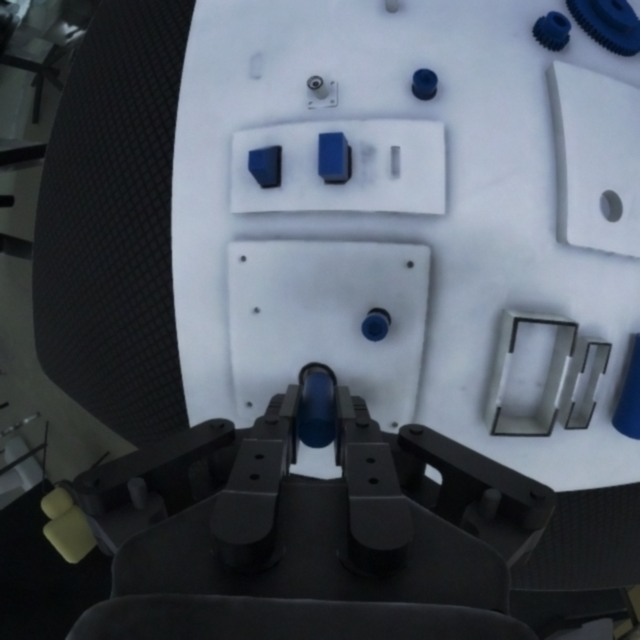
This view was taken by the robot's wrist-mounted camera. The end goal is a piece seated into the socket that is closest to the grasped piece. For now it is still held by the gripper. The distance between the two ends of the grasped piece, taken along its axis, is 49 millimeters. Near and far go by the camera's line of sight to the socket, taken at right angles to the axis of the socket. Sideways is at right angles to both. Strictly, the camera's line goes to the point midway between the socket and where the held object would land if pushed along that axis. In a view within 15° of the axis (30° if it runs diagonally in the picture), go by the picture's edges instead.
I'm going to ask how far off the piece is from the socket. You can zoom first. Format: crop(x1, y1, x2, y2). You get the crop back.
crop(260, 340, 370, 450)
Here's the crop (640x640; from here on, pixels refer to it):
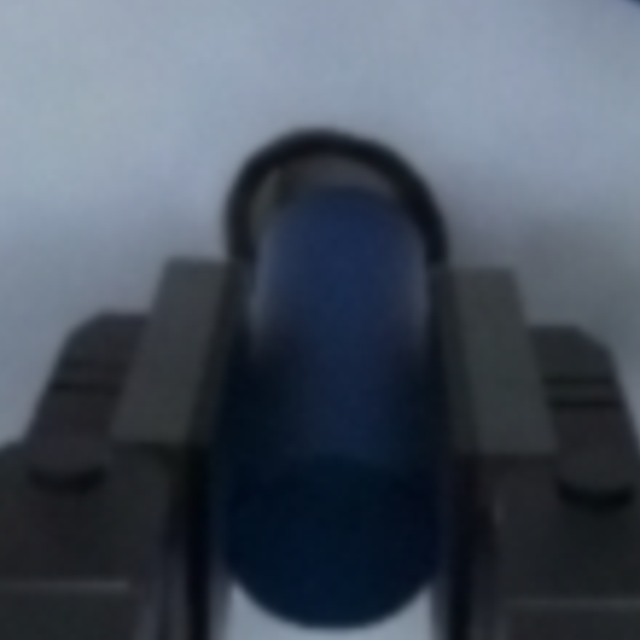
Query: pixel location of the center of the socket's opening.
(332, 237)
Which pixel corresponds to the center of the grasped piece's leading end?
(342, 258)
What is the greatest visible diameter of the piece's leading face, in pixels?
164 px
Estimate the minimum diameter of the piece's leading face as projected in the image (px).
146 px
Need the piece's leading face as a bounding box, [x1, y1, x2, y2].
[260, 183, 424, 330]
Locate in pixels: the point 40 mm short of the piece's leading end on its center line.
(333, 483)
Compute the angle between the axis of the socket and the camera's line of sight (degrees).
28°
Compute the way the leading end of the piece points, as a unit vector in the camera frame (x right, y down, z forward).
[0.01, -0.25, 0.97]
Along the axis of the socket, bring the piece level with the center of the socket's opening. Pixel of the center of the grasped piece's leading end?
(353, 240)
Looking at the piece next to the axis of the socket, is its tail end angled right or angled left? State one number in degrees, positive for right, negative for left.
12
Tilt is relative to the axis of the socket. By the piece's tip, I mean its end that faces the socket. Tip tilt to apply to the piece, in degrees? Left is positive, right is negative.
-12°
